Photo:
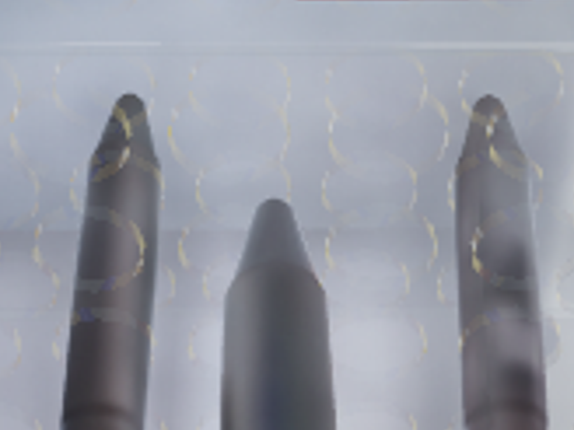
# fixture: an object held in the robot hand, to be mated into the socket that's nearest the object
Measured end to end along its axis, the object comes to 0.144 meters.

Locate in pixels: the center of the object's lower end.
[273, 206]
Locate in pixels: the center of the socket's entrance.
[229, 140]
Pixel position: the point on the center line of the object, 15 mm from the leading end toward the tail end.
[275, 314]
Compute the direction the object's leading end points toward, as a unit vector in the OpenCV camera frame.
[-0.02, -0.84, 0.54]
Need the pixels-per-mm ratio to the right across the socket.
9.3
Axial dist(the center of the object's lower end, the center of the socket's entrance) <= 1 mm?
no
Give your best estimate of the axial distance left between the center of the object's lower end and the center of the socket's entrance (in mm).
13
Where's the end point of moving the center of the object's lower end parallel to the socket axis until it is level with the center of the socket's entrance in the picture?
[274, 122]
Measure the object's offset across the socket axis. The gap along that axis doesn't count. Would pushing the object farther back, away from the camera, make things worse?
No
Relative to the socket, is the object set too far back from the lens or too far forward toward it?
Too far forward toward the lens, 3 mm.
